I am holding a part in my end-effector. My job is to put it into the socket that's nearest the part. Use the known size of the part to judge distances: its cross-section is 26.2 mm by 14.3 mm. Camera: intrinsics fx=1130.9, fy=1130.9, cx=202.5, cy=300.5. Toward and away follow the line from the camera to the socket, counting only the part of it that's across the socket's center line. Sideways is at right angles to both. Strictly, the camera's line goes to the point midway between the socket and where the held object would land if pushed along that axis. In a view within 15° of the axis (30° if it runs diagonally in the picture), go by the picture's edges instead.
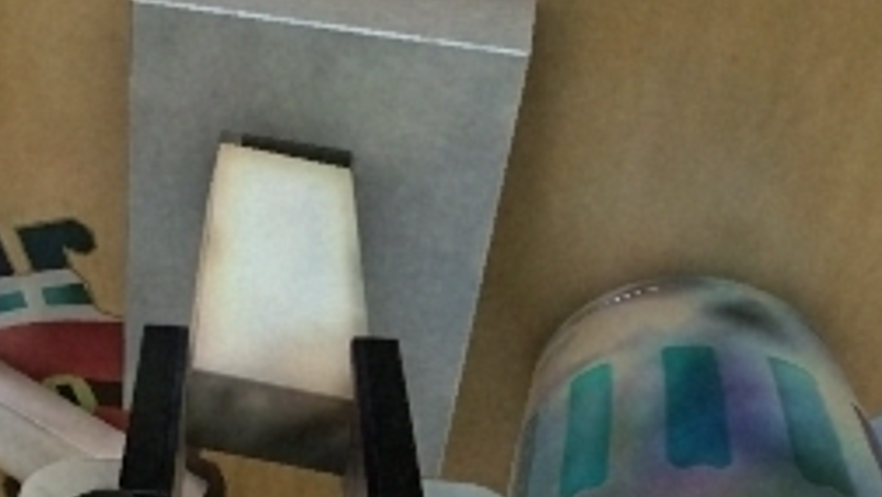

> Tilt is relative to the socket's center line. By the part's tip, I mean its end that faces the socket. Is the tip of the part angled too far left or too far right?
Too far left

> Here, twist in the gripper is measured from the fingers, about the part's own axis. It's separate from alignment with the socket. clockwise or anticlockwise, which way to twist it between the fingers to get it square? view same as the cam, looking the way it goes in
anticlockwise

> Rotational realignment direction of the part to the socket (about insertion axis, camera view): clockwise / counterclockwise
counterclockwise
